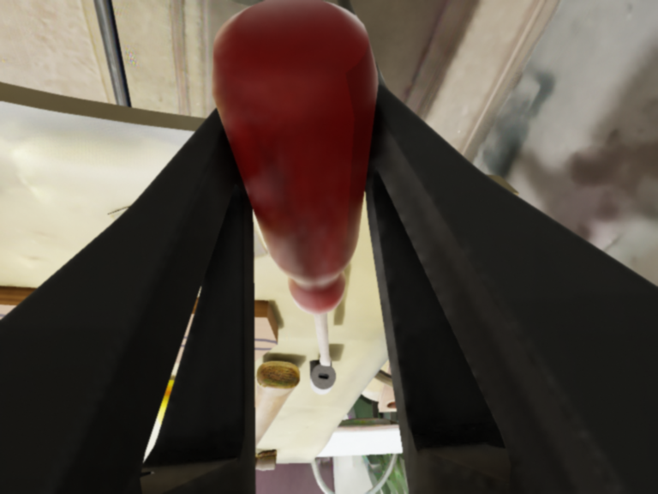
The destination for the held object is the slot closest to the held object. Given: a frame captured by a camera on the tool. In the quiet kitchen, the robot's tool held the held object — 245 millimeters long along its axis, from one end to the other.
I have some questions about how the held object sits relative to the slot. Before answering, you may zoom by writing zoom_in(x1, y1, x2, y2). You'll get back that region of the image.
zoom_in(290, 310, 390, 410)
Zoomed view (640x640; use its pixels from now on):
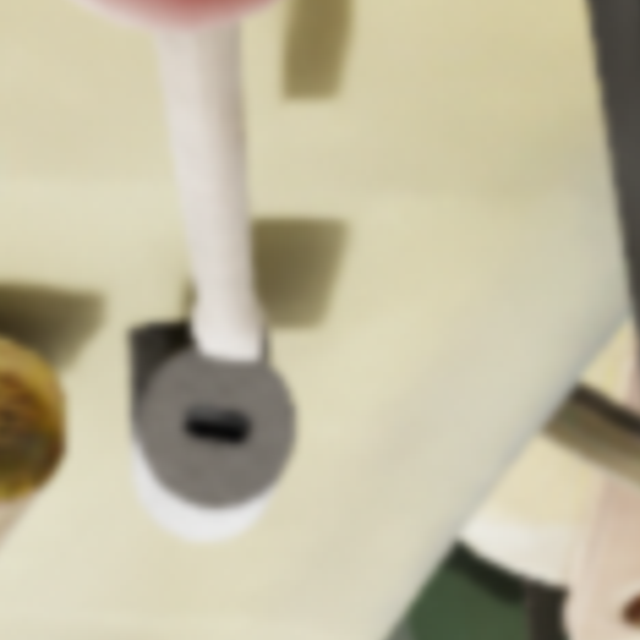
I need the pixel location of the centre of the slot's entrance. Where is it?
x=217, y=423
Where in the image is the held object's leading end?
x=231, y=352
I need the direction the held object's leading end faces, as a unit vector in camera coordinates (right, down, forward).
[0.01, 0.48, 0.87]
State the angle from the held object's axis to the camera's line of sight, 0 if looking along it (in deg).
10°
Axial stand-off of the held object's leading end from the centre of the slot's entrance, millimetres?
Can't tell exactly from nearly end-on: roughly 28 to 60 mm. A look from the side would help.
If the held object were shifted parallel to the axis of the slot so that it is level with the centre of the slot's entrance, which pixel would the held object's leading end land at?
x=217, y=402
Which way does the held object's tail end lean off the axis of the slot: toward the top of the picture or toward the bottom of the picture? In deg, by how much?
Down, 1°
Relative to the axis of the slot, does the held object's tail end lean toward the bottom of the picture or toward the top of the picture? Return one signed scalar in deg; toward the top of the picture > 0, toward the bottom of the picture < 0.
-1
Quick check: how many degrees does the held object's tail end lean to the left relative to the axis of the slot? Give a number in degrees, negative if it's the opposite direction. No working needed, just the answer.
4
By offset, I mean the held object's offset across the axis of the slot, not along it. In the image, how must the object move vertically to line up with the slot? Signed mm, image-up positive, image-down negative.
-3 mm
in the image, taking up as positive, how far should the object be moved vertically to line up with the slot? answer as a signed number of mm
-3 mm
